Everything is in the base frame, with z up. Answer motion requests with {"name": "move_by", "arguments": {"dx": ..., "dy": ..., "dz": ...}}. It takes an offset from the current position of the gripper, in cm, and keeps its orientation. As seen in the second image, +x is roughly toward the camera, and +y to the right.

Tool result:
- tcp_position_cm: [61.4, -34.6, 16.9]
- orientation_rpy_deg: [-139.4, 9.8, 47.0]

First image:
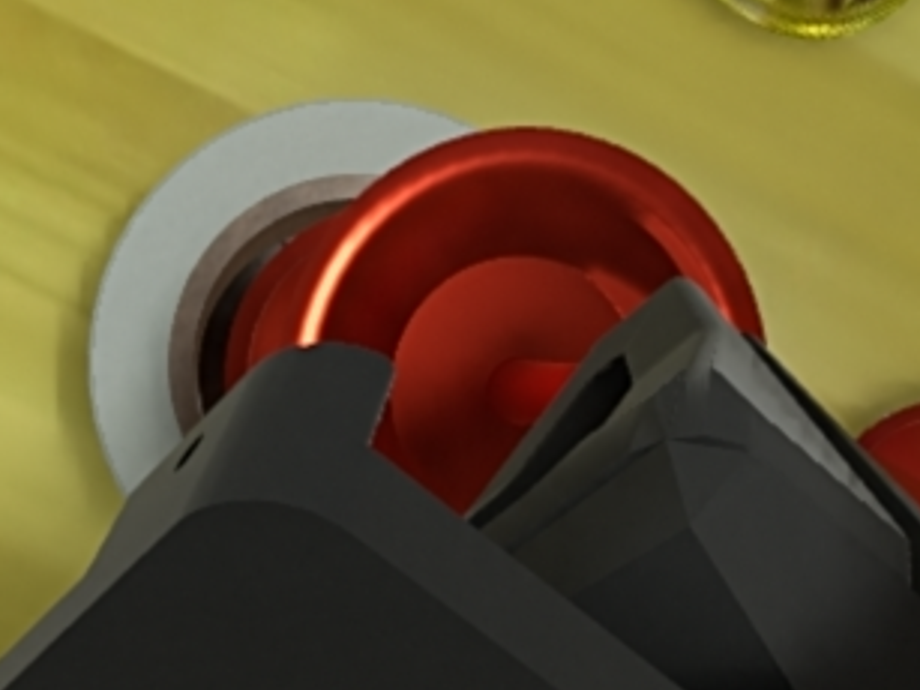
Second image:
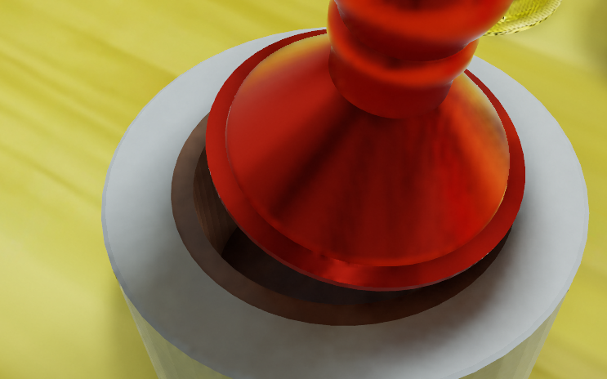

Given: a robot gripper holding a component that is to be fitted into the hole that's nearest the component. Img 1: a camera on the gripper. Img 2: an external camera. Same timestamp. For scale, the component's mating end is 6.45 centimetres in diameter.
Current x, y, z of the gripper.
[61.4, -34.6, 16.9]
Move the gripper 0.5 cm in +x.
{"name": "move_by", "arguments": {"dx": 0.5, "dy": 0.0, "dz": 0.0}}
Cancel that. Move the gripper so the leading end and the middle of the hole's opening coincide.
{"name": "move_by", "arguments": {"dx": -0.4, "dy": -0.5, "dz": -1.2}}
